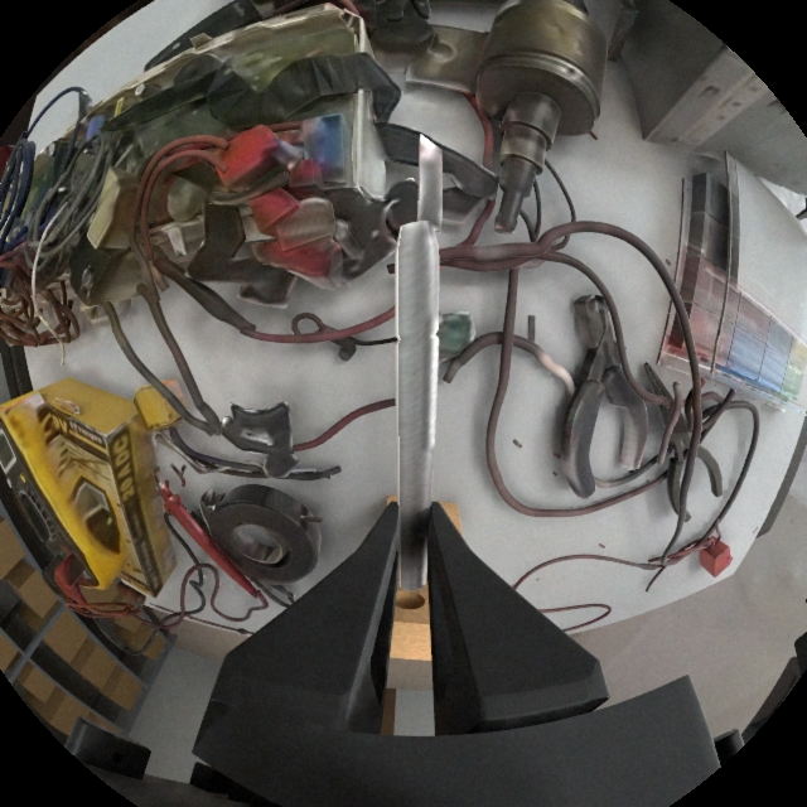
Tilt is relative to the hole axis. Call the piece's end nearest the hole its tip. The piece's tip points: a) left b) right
b
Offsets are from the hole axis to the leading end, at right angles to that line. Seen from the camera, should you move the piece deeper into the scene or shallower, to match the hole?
Shallower
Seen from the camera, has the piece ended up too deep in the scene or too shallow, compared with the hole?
Too deep
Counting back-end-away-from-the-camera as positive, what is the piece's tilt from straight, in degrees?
-7 degrees
